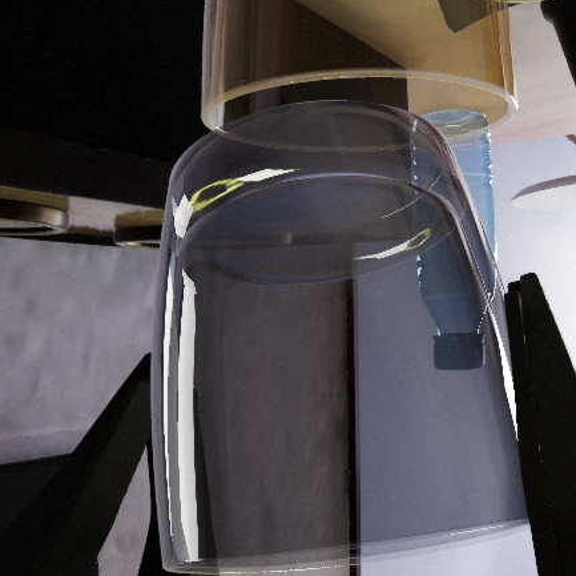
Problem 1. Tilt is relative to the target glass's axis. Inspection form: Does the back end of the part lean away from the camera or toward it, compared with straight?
The back end leans 20° toward the camera.

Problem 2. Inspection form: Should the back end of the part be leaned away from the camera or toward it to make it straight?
The back end should be leaned 20° away from the camera.

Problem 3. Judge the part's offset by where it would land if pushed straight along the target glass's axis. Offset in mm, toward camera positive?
3 mm

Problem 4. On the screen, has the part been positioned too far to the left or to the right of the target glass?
It has been positioned too far to the left.

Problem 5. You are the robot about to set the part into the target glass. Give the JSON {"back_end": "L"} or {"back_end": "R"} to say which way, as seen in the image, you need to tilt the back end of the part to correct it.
{"back_end": "L"}

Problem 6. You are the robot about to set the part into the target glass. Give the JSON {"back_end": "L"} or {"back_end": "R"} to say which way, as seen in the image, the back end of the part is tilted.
{"back_end": "R"}

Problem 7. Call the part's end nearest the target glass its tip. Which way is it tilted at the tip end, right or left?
left
